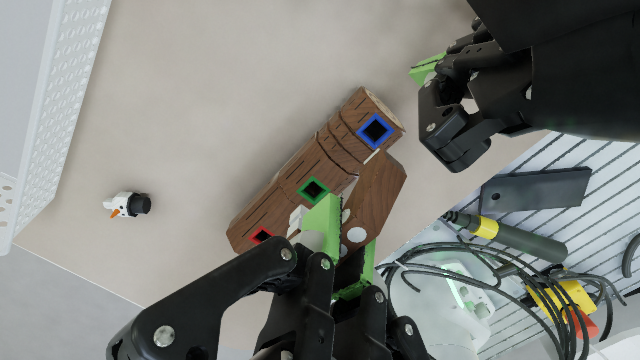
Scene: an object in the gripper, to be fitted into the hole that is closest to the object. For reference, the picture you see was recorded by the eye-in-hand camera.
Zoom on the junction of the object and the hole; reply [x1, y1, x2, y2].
[240, 140, 360, 260]
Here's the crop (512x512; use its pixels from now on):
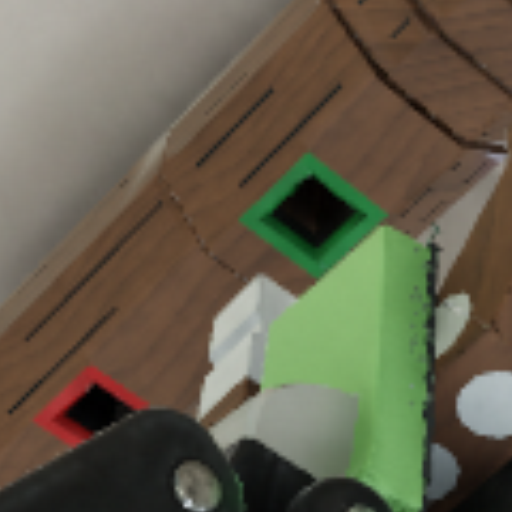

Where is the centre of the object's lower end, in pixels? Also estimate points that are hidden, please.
x=267, y=304

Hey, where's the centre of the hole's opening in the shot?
x=313, y=217

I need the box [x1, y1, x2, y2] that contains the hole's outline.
[262, 173, 364, 259]

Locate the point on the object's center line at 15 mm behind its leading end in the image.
x=260, y=359

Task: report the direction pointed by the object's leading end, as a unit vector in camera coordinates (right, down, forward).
[0.02, -0.49, 0.87]

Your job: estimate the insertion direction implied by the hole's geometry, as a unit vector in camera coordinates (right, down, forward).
[0.03, -0.50, 0.87]

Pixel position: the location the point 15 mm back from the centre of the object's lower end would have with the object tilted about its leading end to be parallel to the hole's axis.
x=260, y=359

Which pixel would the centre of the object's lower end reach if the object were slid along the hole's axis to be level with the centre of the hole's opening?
x=282, y=175

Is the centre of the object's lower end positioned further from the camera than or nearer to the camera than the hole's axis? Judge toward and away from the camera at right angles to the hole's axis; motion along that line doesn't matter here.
nearer

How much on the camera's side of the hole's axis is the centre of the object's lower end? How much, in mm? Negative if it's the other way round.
8.9

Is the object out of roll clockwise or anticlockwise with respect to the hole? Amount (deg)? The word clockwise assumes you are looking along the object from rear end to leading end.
anticlockwise, 1°

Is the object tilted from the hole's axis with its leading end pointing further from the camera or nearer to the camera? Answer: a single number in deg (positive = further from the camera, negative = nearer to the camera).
0

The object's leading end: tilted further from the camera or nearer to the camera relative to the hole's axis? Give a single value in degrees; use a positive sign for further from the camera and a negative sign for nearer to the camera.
0

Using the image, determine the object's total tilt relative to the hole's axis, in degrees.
0°
